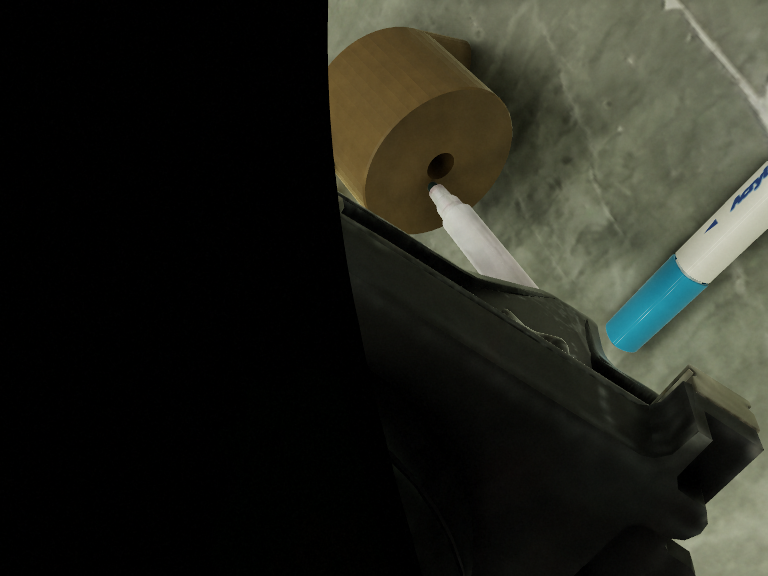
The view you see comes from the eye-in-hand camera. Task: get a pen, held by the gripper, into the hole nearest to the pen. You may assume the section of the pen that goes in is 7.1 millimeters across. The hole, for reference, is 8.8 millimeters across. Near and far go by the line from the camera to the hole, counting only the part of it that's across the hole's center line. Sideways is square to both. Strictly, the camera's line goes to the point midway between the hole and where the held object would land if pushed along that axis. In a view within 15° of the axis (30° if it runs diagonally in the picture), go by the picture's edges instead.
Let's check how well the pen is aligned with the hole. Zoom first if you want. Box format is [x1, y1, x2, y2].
[370, 120, 500, 250]
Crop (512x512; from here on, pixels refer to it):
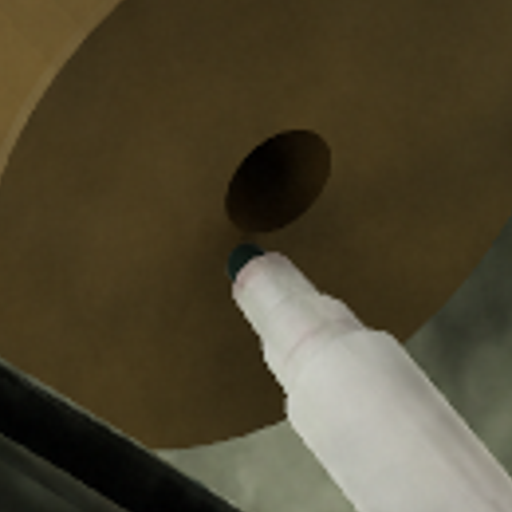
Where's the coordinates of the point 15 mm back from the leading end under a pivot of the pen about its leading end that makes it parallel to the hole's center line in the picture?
[349, 374]
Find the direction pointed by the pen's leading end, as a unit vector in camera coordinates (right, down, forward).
[-0.43, -0.65, 0.62]
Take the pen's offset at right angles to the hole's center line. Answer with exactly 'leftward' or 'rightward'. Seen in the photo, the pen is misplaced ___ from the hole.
leftward
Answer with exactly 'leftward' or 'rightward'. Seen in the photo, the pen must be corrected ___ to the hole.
rightward
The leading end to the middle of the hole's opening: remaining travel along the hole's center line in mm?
0.5 mm
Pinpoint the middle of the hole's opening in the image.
[278, 182]
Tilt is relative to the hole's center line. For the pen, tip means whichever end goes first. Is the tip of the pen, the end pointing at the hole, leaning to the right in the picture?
Yes
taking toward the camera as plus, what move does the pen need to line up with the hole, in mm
+2.1 mm
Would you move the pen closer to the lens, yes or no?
Yes
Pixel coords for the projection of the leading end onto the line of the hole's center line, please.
[282, 185]
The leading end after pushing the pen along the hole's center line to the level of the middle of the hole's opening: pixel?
[235, 248]
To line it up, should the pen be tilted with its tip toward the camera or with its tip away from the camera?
Tilt it 2° with its tip toward the camera.
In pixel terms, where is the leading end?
[238, 251]
